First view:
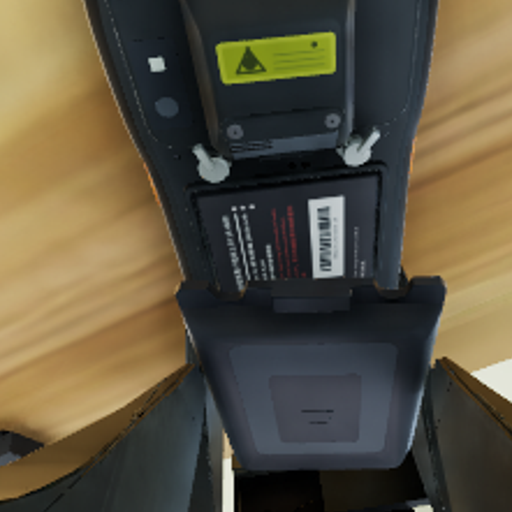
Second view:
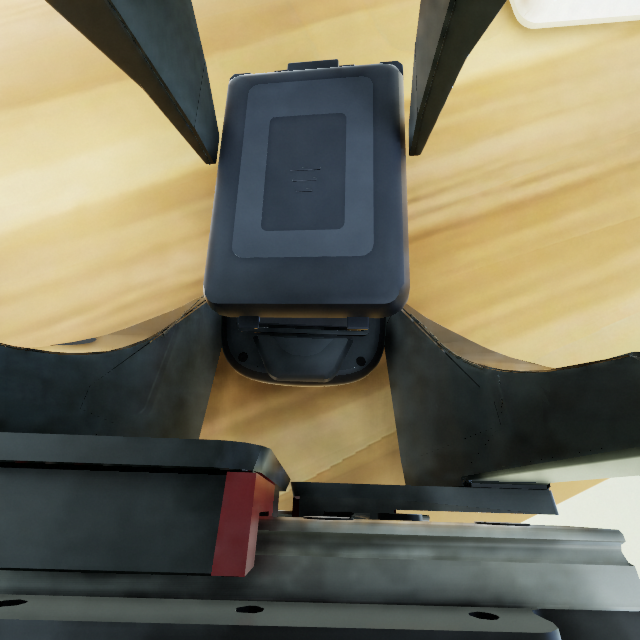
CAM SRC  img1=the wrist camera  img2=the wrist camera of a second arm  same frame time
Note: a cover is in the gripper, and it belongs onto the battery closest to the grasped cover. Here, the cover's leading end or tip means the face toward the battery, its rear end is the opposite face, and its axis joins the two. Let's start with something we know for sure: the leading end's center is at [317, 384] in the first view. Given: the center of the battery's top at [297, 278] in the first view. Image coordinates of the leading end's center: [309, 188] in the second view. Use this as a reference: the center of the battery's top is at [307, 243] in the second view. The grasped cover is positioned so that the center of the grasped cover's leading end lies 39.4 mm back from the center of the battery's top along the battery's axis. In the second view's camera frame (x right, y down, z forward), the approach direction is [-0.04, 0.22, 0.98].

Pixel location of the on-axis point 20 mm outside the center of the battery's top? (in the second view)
[307, 220]
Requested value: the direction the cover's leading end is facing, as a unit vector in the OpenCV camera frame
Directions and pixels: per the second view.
[0.11, 0.24, 0.97]
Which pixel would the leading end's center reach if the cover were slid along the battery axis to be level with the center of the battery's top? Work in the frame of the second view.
[308, 244]
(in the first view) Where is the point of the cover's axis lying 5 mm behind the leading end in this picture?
[317, 400]
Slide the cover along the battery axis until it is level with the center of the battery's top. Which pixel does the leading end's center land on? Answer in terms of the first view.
[299, 278]
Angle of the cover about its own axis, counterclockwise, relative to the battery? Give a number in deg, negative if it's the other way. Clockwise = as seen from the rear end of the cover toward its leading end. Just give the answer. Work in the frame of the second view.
0.3
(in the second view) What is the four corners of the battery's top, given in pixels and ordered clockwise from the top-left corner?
[256, 166], [365, 173], [364, 329], [242, 324]
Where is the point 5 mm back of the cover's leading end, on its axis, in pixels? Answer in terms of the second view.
[306, 178]
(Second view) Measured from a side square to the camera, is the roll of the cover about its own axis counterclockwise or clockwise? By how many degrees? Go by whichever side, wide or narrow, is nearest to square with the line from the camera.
13.5 degrees clockwise
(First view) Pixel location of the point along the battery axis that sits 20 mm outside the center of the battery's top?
[306, 329]
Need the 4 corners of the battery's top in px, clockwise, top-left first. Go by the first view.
[194, 198], [382, 176], [369, 333], [235, 352]
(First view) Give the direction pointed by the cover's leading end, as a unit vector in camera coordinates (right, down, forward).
[-0.01, -0.83, 0.55]
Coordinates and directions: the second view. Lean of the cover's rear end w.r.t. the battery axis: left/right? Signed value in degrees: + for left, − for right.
8.4
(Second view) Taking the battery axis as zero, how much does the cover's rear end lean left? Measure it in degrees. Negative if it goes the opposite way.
8.4
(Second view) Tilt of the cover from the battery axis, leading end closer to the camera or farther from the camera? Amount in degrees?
1.3 degrees closer
